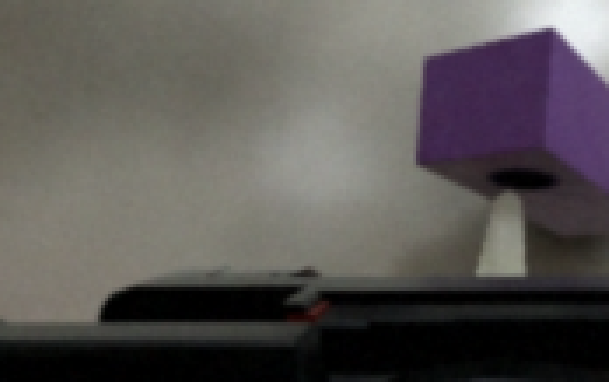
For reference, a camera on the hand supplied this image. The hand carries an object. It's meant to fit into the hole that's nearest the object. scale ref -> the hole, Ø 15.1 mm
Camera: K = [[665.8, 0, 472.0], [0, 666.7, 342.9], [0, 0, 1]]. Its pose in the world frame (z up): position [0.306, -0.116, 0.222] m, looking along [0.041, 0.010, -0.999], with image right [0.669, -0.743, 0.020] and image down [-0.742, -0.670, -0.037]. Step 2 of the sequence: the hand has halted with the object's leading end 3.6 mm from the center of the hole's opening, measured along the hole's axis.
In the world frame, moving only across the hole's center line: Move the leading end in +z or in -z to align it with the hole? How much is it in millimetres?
Can't tell exactly from this view: probably between 5 mm -z and 7 mm +z. A closer look or another angle would help.

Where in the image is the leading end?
[509, 193]

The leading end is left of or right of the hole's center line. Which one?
Left

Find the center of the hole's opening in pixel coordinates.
[523, 179]

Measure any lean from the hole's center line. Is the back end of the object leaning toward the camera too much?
Yes

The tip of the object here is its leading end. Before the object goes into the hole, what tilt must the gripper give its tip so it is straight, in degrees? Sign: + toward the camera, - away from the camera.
+8.6°

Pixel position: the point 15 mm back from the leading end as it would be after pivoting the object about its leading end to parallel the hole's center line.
[504, 254]

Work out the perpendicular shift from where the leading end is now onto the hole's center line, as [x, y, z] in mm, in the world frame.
[1.9, -2.4, 0.0]

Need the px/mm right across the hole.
4.1

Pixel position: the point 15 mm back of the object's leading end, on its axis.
[504, 252]

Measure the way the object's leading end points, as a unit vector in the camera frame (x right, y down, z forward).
[0.10, -0.98, 0.19]

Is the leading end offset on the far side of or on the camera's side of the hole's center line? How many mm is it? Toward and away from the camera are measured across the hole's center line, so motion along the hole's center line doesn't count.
Can't tell exactly from this view: somewhere between 9 mm to the camera's side and 4 mm to the far side. A closer look or another angle would help.

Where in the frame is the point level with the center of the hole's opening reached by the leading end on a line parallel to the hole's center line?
[510, 178]

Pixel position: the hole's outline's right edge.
[554, 181]

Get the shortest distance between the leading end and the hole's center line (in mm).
3
